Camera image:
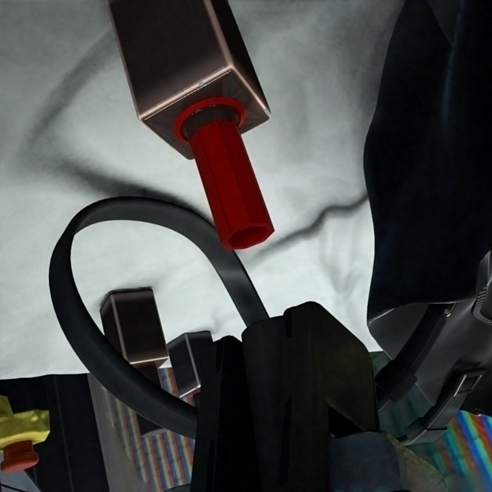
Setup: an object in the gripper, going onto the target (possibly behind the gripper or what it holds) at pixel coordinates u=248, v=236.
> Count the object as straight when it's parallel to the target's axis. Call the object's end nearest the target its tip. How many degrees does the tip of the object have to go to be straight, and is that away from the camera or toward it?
5°, toward the camera
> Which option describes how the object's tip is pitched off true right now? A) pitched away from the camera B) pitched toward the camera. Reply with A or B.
A
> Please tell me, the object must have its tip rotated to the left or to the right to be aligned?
To the left.
